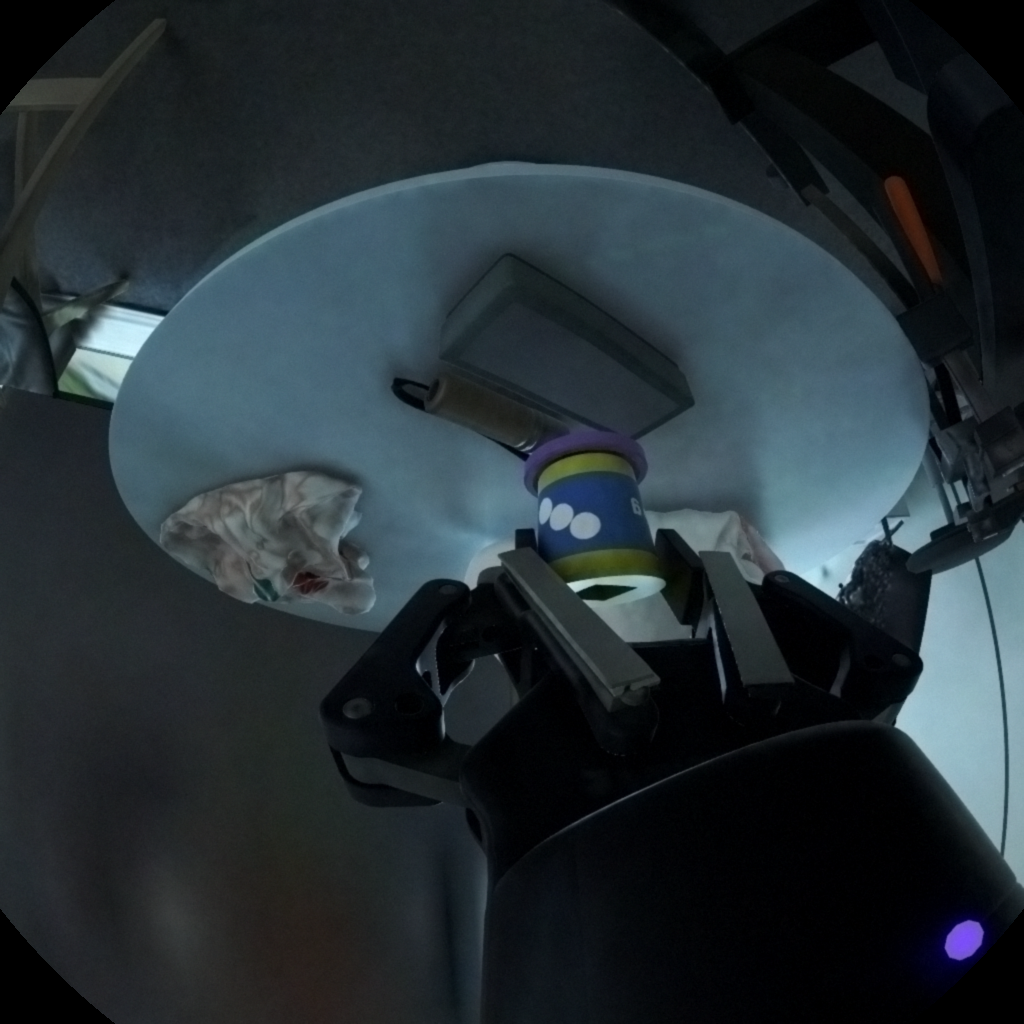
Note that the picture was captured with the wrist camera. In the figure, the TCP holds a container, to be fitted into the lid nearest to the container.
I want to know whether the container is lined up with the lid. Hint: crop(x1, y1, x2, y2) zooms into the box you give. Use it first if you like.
crop(440, 380, 700, 640)
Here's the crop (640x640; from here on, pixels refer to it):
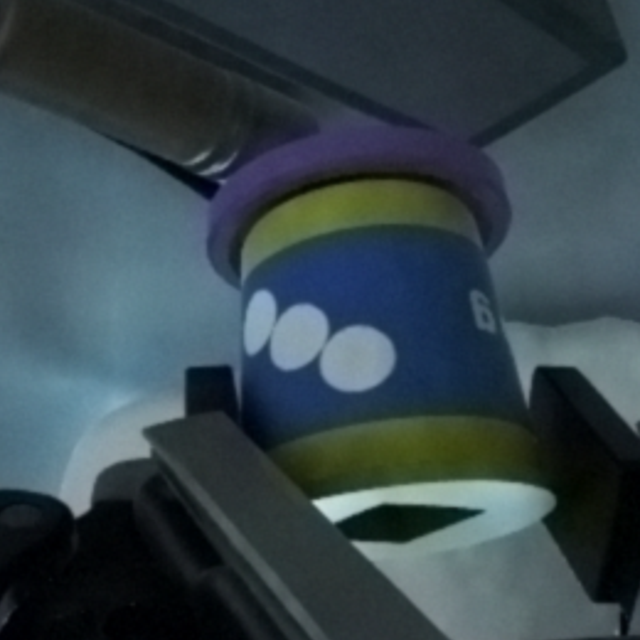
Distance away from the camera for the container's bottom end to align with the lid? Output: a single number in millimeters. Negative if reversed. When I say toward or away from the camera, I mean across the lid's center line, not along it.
+5.7
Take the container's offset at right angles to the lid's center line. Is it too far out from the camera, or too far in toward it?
Too far in toward the camera, 5.7 mm.
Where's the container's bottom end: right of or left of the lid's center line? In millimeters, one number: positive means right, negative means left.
-0.2
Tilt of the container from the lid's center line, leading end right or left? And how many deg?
left, 0.6°
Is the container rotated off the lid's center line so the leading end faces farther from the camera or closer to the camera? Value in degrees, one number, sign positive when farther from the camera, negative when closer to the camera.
-1.5
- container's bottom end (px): (358, 239)
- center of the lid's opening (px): (360, 244)
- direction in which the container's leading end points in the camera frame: [-0.05, -0.91, 0.41]
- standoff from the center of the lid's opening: 2.2 mm
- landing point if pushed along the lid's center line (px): (356, 227)
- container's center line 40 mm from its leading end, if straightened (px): (385, 477)
